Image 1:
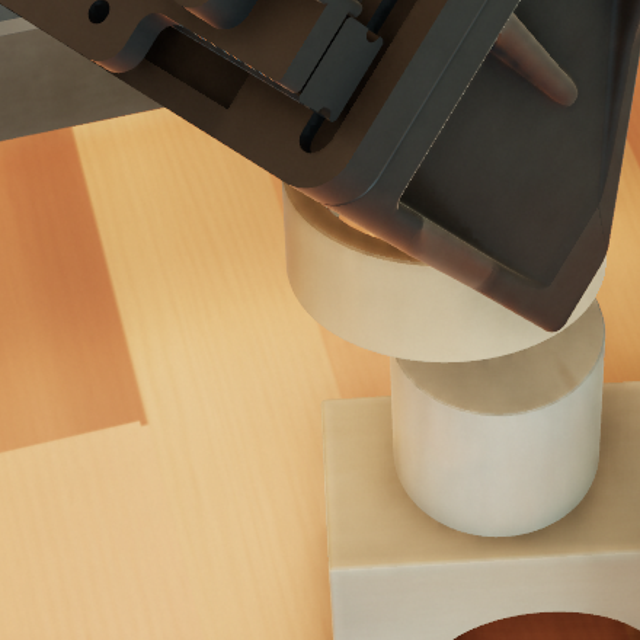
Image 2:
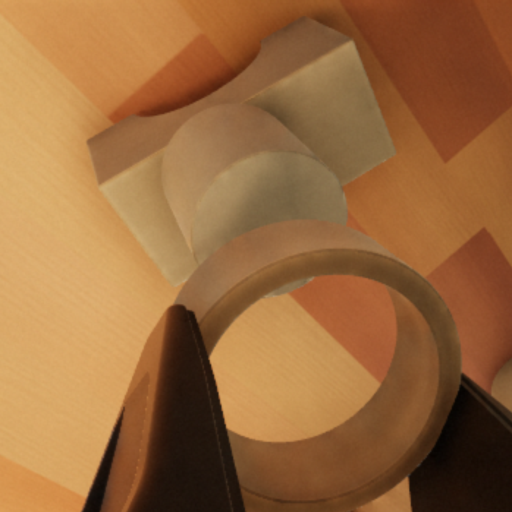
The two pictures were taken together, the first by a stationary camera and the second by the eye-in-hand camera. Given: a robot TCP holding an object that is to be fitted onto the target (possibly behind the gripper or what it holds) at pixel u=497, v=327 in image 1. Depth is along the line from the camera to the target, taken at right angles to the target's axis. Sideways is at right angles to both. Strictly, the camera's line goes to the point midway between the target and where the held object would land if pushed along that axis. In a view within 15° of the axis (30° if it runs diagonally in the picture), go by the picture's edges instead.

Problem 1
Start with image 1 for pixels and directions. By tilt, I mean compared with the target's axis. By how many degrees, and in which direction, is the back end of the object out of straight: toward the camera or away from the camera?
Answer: 12°, away from the camera

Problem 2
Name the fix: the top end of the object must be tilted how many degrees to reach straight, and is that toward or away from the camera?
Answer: 12 degrees toward the camera

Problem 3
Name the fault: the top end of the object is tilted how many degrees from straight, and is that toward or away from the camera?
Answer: 12 degrees away from the camera

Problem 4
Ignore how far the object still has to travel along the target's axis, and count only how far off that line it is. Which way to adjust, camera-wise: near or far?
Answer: Far.

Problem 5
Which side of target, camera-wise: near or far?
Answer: Near.

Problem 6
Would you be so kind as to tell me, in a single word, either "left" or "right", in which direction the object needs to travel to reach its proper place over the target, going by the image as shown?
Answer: right
